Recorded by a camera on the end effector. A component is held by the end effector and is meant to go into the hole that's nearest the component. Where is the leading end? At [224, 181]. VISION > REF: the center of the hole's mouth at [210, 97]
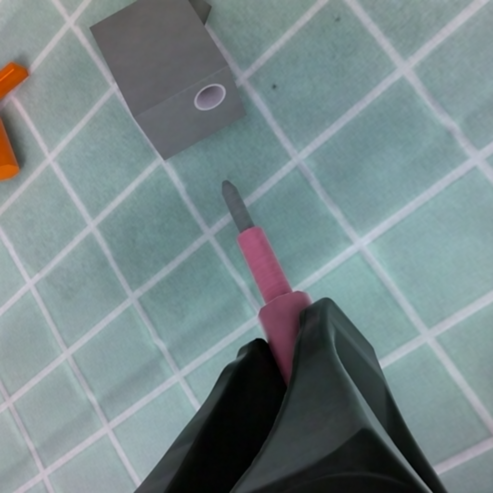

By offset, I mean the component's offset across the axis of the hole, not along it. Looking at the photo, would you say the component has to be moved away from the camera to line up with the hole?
Yes

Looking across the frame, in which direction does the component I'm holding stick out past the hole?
To the left.

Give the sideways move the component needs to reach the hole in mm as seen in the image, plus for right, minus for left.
+9.0 mm

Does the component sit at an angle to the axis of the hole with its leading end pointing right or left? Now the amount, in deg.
3° right

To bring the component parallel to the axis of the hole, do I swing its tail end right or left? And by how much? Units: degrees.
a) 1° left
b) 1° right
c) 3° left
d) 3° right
d
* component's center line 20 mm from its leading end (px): [250, 236]
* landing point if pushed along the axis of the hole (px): [180, 100]
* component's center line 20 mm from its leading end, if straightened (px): [254, 235]
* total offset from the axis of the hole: 10.9 mm
